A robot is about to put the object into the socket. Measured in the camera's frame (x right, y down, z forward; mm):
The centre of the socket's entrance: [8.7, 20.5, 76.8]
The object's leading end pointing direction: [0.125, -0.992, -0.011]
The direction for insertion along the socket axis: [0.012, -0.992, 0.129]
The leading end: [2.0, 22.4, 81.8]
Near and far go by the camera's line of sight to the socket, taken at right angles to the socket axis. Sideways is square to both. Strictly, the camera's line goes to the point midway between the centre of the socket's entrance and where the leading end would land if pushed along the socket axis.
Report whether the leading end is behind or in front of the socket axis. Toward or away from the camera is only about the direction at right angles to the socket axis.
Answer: behind
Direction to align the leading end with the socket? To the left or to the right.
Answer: right
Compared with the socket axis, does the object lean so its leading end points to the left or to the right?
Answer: right
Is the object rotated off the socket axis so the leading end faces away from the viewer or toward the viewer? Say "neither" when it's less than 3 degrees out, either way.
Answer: toward
